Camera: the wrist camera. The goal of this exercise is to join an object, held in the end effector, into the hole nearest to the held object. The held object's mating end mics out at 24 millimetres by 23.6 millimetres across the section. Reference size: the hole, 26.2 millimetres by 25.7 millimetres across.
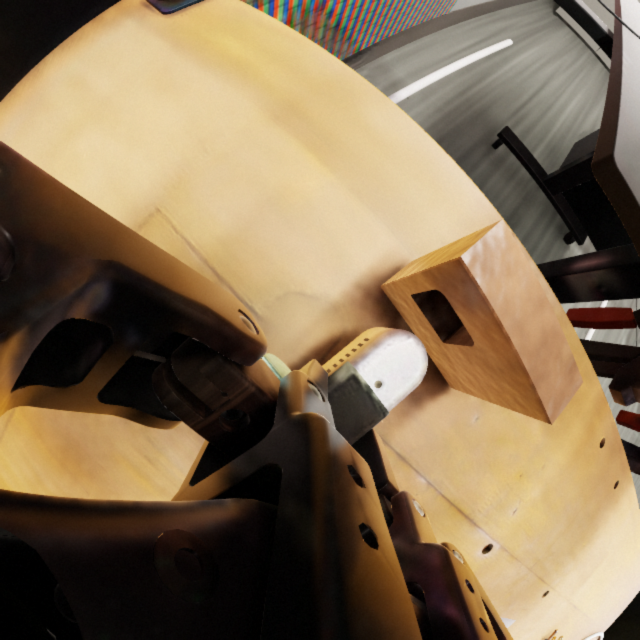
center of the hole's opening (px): (441, 319)
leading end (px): (410, 339)
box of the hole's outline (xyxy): [409, 288, 477, 347]
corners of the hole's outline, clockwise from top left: (409, 294), (439, 288), (477, 347), (443, 343)
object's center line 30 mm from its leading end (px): (349, 392)
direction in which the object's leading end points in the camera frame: [0.77, -0.63, 0.10]
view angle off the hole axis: 67°
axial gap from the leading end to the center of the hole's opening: 14 mm
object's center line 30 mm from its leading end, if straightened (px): (348, 391)
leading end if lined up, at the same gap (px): (415, 342)
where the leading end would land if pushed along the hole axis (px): (437, 316)
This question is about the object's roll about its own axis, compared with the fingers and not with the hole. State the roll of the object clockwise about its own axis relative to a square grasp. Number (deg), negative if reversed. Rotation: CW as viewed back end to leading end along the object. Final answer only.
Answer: 3
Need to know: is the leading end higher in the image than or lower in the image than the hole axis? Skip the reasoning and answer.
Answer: higher
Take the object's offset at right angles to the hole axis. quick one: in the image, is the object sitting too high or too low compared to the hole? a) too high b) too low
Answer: a
